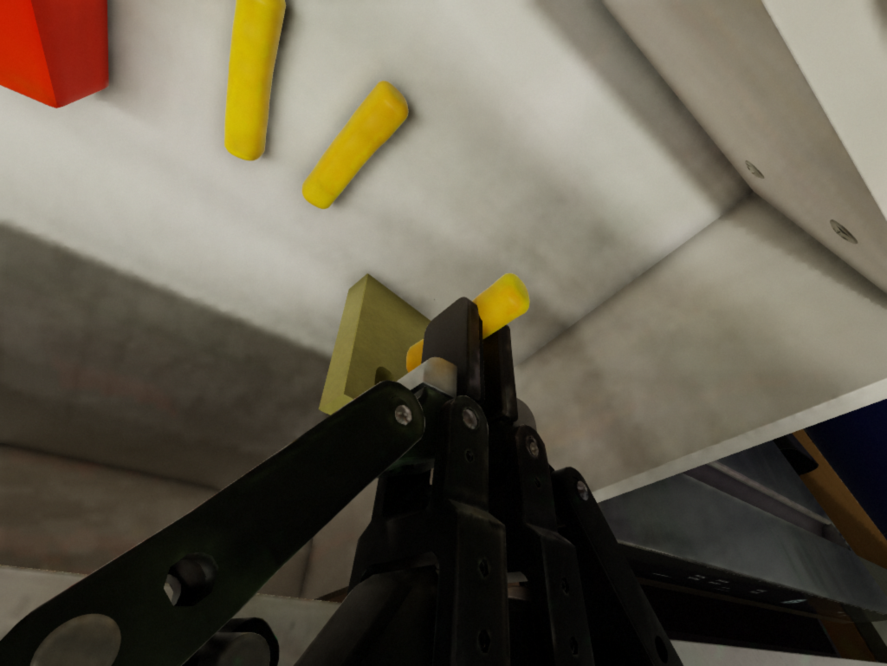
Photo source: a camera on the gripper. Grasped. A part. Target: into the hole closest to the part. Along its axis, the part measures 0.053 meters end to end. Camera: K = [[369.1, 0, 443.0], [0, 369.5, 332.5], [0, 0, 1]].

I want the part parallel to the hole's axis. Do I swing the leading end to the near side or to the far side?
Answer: near side

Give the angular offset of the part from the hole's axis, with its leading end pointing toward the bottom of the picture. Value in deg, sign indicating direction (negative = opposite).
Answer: +3

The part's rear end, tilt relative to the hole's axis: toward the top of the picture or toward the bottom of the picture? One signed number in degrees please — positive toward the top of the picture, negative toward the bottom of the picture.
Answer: +3

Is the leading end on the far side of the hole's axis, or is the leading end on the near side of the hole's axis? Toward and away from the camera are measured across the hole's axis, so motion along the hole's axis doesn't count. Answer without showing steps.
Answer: near side

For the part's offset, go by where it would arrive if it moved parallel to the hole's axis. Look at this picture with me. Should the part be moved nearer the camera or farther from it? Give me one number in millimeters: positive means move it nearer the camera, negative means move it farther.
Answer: -9.5 mm
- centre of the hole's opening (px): (385, 384)
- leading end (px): (412, 367)
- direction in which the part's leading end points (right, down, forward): [-0.67, 0.50, 0.55]
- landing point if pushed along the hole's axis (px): (371, 391)
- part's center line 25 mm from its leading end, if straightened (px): (462, 336)
